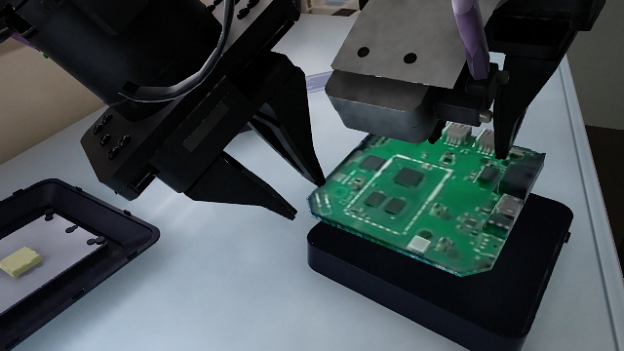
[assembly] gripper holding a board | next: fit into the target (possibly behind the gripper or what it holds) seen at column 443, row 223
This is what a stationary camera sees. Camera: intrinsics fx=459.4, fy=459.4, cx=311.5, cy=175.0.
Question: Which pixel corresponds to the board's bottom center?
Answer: [423, 182]
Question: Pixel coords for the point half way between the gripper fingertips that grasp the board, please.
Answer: [468, 144]
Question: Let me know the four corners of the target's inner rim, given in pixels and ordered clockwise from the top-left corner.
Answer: [302, 239], [398, 151], [574, 207], [520, 344]
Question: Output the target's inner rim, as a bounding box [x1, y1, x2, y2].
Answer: [302, 151, 574, 344]
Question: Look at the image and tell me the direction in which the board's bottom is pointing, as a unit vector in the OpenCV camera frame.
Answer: [0.14, 0.77, 0.62]
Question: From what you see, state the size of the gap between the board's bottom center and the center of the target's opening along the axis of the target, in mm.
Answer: 11.1 mm
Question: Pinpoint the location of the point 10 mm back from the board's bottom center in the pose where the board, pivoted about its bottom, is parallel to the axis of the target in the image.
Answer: [426, 167]
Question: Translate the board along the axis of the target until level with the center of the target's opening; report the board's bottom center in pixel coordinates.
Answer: [421, 198]
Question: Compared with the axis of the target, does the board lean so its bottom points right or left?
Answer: right
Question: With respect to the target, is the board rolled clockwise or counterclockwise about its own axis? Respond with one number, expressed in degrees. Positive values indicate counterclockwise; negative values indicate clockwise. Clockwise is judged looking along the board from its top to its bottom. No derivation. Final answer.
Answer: 0
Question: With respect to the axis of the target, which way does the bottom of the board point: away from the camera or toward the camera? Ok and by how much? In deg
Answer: away, 7°
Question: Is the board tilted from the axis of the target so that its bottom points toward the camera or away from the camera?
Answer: away
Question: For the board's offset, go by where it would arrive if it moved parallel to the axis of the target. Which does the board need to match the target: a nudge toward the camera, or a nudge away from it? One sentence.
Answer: It needs a nudge toward the camera.
